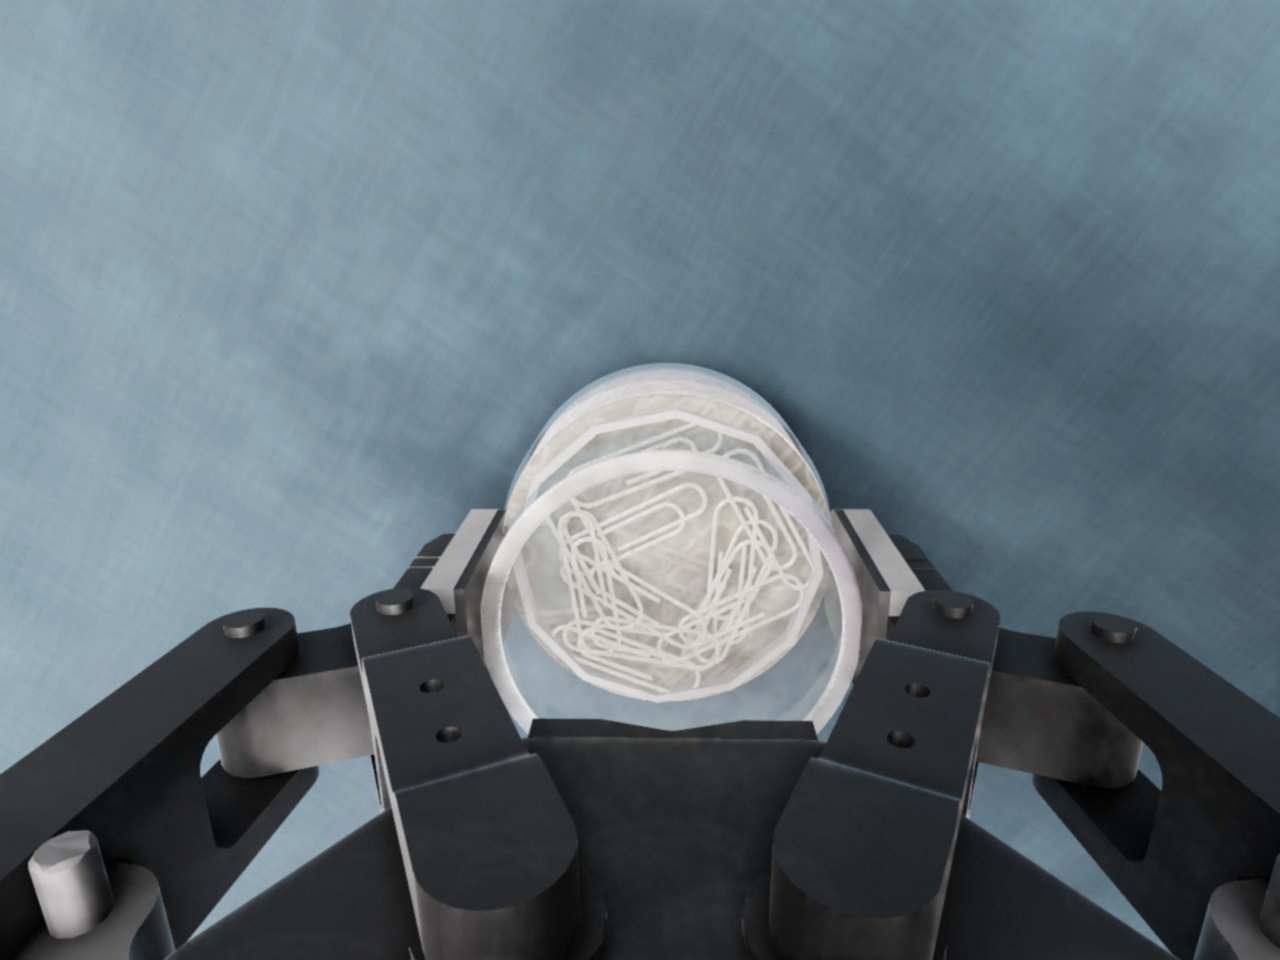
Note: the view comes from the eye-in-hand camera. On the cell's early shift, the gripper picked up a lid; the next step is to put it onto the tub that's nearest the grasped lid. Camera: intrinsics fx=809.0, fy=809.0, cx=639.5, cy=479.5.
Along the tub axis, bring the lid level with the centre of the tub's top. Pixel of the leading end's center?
(669, 596)
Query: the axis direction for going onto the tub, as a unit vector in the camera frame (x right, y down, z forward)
[0.02, -0.28, 0.96]
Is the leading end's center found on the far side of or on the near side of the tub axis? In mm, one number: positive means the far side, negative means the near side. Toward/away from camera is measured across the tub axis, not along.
6
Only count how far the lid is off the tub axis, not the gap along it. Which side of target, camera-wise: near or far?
Far.
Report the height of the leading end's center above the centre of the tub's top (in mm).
2
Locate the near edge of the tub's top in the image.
(663, 409)
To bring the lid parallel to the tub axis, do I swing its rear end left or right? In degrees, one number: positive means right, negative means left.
0
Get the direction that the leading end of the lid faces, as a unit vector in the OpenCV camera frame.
[0.03, -0.31, 0.95]
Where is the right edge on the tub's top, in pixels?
(824, 561)
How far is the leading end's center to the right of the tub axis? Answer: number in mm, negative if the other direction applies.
0
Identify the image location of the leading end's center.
(669, 601)
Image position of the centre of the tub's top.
(666, 564)
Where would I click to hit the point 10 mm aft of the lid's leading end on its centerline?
(670, 629)
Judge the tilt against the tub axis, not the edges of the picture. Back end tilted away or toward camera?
away
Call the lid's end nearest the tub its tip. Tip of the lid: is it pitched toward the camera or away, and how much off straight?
Toward, 2°
